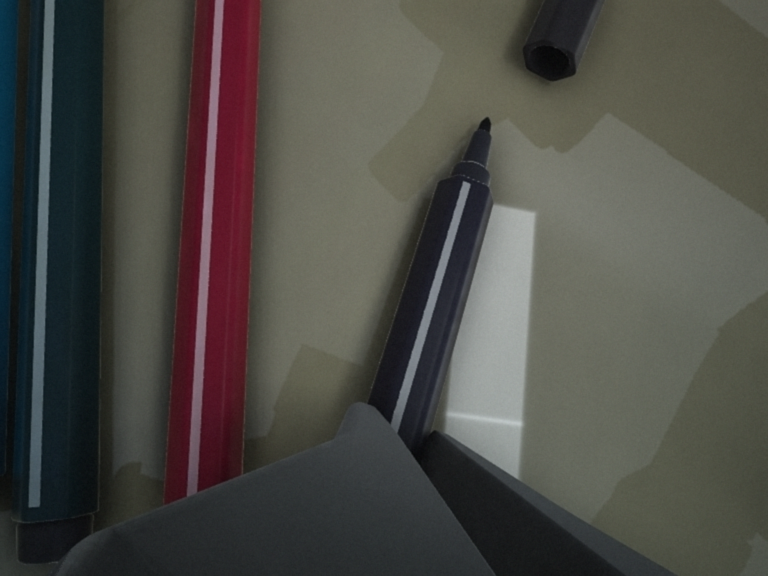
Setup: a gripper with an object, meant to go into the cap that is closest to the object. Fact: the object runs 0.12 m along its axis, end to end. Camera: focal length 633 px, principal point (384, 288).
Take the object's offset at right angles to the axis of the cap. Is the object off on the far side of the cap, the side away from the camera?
Yes
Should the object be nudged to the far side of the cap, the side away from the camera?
No
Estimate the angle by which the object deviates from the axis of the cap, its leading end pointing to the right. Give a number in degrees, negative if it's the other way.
-6
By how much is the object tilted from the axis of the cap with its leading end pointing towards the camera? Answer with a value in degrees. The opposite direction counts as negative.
-5
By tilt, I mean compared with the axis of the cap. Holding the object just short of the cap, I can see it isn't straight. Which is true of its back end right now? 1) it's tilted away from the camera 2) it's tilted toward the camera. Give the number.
2
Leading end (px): (487, 117)
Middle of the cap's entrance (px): (548, 61)
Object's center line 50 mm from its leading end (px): (417, 355)
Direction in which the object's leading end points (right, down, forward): [0.29, -0.88, 0.38]
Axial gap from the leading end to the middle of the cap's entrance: 1.5 cm
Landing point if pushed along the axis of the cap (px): (515, 56)
